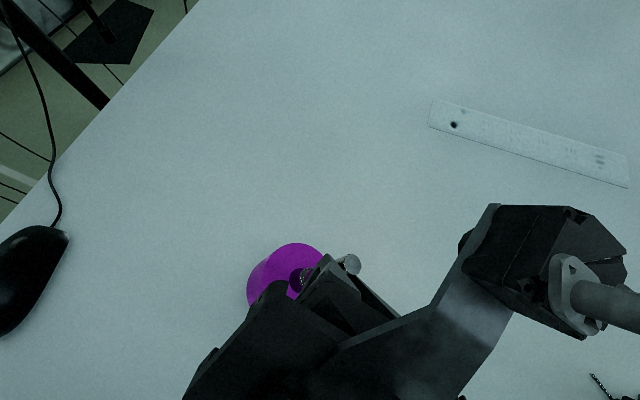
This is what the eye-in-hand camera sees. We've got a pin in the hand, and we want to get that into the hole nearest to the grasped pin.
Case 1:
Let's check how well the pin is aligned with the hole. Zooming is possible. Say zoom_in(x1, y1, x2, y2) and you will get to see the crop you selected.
zoom_in(250, 240, 350, 340)
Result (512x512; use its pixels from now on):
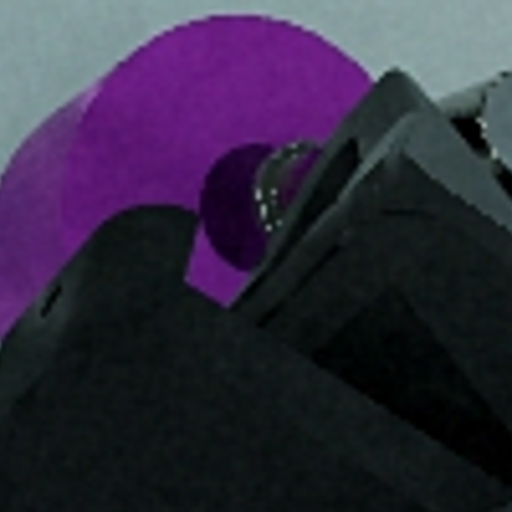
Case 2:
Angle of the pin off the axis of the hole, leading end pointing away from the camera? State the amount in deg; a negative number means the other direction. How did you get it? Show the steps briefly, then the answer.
If it were straight, the pin would be seen about 28° from end-on
It's seen about 27° from end-on
Its tail end leans 28 - 27 = 1° nearer to the camera, so its leading end points further from the camera
=> 1
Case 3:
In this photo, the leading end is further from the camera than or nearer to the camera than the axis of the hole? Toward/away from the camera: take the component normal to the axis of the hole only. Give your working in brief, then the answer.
Leading end at (303,201), hole at (258,207)
Gap along the axis ≈ 20.3 mm
Pushed straight in, it lands at (253,220)
Its miss has a component of 8.8 px nearer to the camera
Scale that way ≈ 5.14 px/mm
Offset = 8.8 / 5.14 = 1.7 mm
=> nearer
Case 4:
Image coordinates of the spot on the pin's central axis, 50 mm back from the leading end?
(465,145)
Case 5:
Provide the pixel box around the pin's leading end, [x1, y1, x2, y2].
[250, 142, 354, 262]
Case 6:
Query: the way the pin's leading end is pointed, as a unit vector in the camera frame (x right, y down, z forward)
[-0.47, 0.40, 0.79]
